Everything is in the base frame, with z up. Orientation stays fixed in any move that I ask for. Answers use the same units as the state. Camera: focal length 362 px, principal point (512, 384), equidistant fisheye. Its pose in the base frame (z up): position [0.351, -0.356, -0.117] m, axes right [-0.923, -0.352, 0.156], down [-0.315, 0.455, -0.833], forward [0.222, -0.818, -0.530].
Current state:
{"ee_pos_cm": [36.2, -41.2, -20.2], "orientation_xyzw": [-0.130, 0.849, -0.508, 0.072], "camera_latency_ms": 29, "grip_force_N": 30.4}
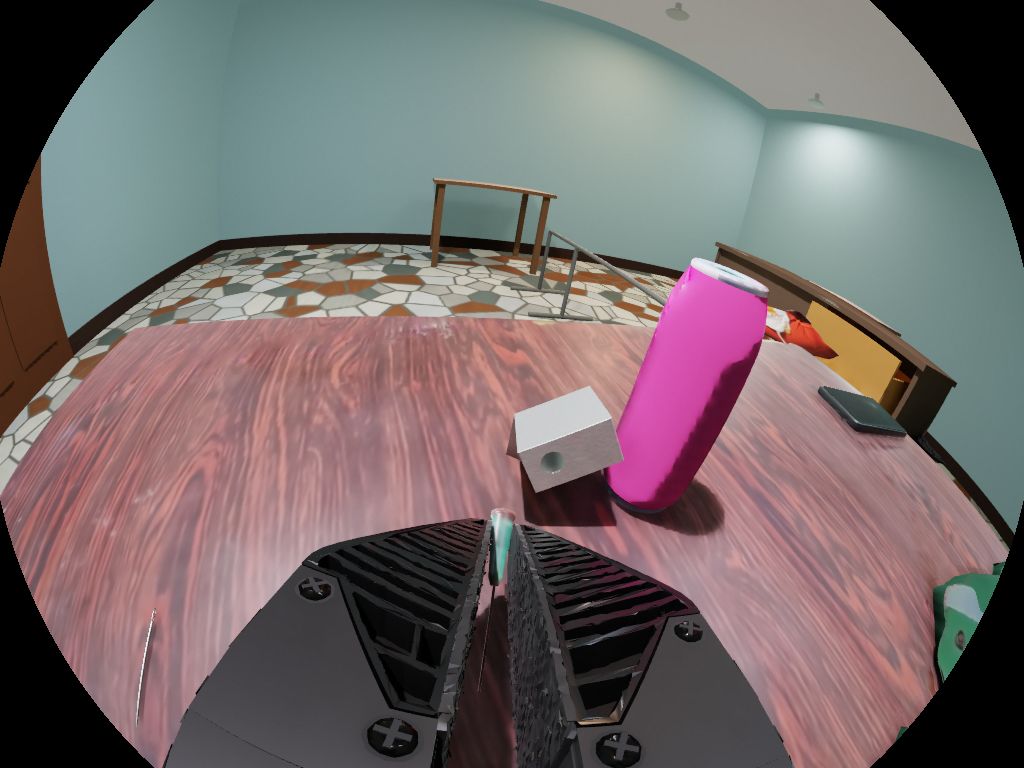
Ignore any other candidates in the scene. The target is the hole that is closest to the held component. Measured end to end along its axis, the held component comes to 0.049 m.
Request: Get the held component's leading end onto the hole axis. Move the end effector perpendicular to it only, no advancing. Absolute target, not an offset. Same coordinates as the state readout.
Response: [34.6, -41.8, -20.0]
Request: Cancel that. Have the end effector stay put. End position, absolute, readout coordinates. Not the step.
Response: [36.2, -41.2, -20.2]
